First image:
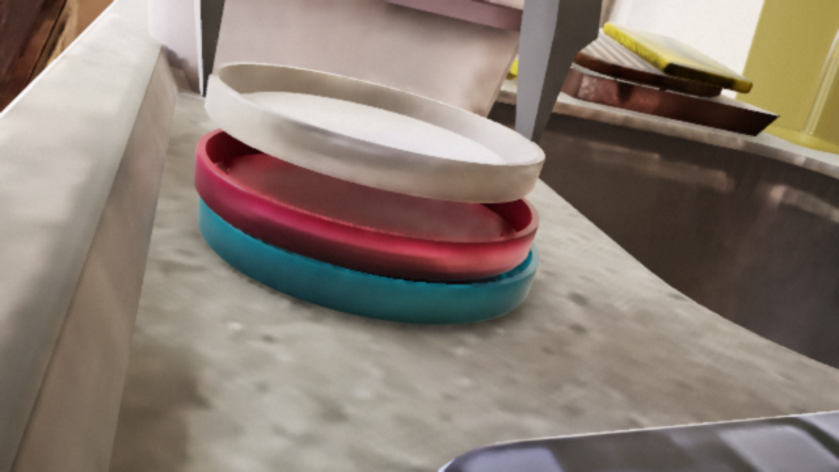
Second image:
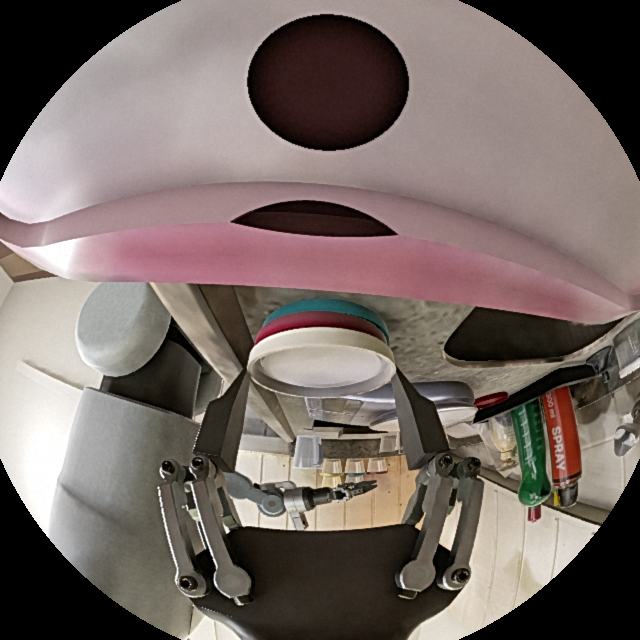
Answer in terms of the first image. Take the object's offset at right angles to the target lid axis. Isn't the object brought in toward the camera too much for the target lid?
No

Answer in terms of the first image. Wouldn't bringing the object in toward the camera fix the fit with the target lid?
Yes

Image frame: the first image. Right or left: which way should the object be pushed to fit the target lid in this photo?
It should be pushed to the right.

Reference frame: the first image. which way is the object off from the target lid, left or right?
left

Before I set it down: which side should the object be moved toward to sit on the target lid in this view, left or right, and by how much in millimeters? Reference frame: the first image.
Right, 1.7 millimeters
